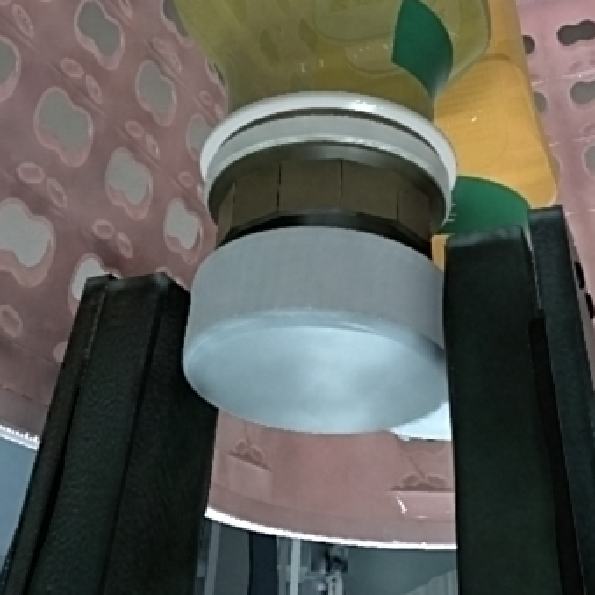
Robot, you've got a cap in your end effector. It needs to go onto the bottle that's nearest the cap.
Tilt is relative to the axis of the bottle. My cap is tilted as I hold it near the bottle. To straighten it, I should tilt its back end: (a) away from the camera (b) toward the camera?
a
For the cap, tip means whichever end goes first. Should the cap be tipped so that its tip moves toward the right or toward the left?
Its tip should move toward the left.
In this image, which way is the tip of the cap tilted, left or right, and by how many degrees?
Right, 2 degrees
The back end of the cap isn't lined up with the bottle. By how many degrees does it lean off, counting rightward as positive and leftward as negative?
-2°
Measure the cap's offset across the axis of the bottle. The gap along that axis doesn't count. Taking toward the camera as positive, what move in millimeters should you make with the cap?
2 mm
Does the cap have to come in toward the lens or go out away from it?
in
